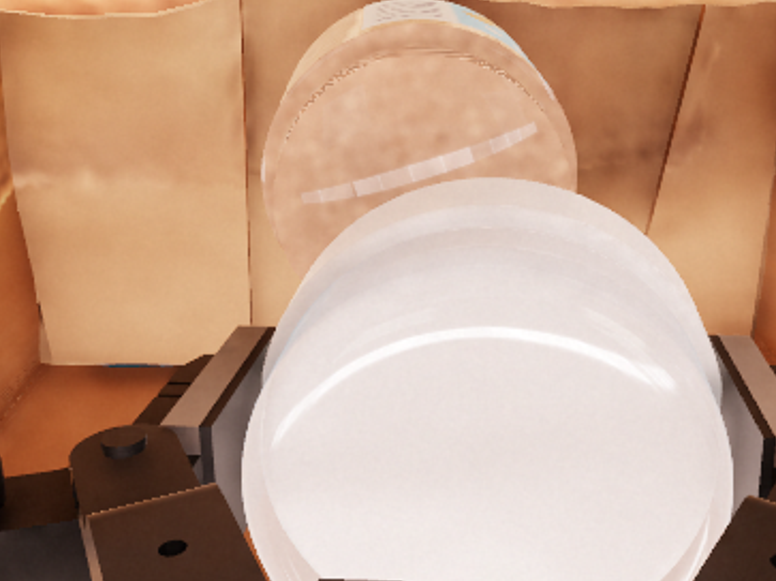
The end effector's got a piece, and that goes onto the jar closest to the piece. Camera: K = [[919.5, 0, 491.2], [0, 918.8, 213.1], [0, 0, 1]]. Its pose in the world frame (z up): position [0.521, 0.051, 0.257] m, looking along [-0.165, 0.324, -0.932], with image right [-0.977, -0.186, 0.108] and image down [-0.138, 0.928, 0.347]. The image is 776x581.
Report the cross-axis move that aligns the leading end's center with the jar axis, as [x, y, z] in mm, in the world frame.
[11.7, -13.6, 0.0]

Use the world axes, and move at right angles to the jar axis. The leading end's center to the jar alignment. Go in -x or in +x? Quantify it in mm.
+x, 12 mm

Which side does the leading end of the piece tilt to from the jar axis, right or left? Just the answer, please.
Right

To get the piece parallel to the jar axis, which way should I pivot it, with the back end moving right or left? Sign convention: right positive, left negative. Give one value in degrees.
8

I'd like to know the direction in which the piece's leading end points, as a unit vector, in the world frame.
[-0.14, 0.00, -0.99]

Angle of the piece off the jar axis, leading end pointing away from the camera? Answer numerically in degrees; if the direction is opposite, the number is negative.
3

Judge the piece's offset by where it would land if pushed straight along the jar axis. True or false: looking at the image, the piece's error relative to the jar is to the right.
True

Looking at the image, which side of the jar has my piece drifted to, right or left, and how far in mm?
Right, 7 mm

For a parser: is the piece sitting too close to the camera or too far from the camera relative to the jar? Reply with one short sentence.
It is too far from the camera.

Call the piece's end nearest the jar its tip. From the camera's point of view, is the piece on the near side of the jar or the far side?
The far side.

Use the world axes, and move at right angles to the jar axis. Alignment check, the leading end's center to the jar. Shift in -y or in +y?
-y
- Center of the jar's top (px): [425, 205]
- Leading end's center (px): [492, 380]
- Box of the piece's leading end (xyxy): [281, 177, 706, 555]
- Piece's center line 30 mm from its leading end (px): [486, 490]
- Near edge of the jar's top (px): [399, 57]
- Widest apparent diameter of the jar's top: 298 px
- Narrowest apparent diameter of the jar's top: 279 px
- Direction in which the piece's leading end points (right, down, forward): [0.03, -0.33, 0.94]
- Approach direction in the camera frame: [-0.11, -0.35, 0.93]
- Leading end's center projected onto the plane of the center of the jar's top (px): [469, 272]
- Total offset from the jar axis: 18 mm
